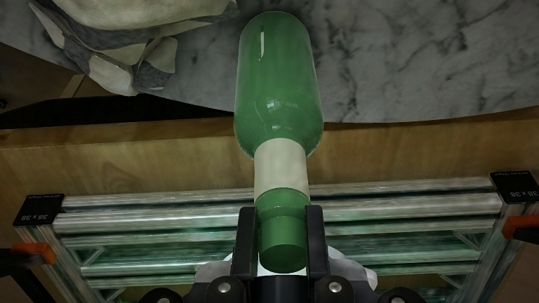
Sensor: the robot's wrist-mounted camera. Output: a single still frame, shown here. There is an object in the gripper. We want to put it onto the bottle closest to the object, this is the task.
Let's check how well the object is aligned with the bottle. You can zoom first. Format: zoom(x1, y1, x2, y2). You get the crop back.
zoom(240, 173, 370, 303)
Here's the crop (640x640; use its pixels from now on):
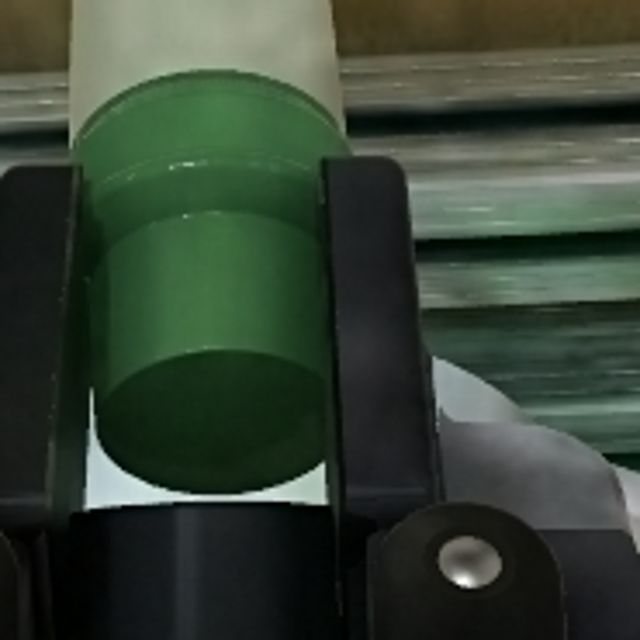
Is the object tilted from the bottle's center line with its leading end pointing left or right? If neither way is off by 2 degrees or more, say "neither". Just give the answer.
neither
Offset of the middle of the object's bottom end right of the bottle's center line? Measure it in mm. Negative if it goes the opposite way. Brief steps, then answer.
Leading end at (205, 515), bottle at (221, 426)
Gap along the axis ≈ 7.9 mm
Pushed straight on, it lands at (201, 427)
Its miss has a component of 19.9 px left
Scale that way ≈ 12.72 px/mm
Offset = 19.9 / 12.72 = 1.6 mm
Answer: -1.6
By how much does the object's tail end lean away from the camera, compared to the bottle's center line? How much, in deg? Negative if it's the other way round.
27
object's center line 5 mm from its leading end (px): (207, 584)
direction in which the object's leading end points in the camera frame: [-0.02, -0.93, 0.36]
